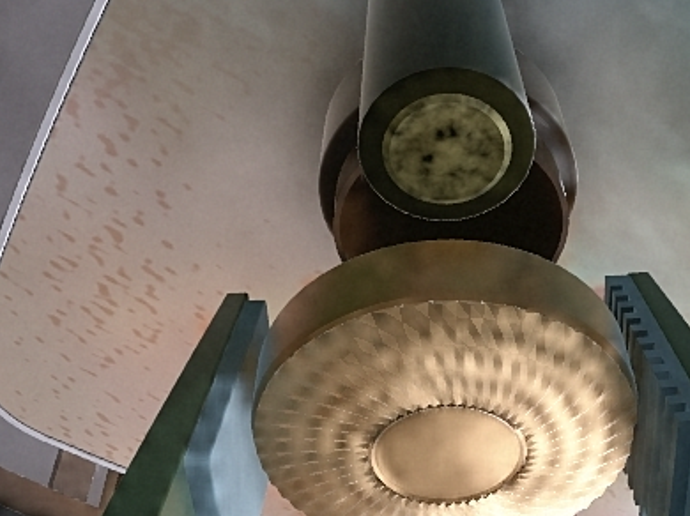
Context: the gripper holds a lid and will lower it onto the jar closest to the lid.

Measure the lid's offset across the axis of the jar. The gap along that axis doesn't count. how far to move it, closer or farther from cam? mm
farther, 8.2 mm

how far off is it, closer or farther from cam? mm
closer, 8.2 mm

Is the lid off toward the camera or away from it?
toward

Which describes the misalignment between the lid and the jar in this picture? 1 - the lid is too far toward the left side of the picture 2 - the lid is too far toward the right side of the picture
1
